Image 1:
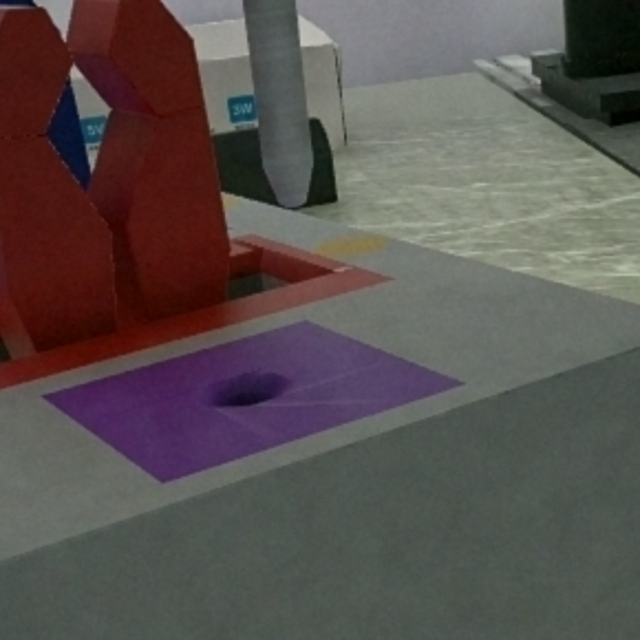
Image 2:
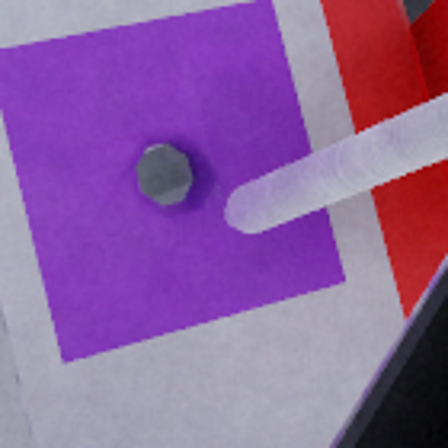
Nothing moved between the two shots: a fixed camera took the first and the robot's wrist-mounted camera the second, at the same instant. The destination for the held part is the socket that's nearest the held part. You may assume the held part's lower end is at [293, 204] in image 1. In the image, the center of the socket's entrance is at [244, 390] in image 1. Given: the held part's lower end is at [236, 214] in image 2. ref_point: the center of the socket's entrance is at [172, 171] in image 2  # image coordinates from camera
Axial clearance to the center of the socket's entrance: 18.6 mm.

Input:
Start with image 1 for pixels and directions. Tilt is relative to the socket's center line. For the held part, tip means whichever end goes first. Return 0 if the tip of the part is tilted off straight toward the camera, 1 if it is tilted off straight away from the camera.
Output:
1

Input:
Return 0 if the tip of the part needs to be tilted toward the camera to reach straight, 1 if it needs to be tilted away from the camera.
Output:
0

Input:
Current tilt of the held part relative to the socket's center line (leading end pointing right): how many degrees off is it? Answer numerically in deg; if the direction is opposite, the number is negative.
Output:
-1

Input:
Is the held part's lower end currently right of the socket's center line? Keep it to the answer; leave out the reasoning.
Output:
Yes

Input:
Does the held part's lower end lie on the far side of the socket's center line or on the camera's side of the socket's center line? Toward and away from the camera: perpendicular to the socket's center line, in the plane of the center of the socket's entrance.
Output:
Far side

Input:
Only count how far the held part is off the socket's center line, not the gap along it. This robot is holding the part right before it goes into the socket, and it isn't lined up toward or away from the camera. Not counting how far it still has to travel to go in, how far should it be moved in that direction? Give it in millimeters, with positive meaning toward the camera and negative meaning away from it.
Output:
+1 mm
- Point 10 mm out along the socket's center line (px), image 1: [229, 299]
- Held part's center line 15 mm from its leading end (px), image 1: [274, 49]
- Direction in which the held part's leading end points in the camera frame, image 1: [0.09, 0.87, 0.48]
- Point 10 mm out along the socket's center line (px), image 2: [209, 154]
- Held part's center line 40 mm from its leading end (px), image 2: [398, 146]
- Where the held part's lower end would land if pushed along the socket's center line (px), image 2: [166, 241]
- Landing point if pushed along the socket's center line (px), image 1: [317, 377]

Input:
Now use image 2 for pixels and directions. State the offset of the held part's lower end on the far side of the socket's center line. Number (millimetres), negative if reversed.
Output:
-4

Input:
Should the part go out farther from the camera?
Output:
Yes

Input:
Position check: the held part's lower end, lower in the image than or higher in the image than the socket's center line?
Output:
Lower

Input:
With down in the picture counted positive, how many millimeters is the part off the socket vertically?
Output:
7 mm
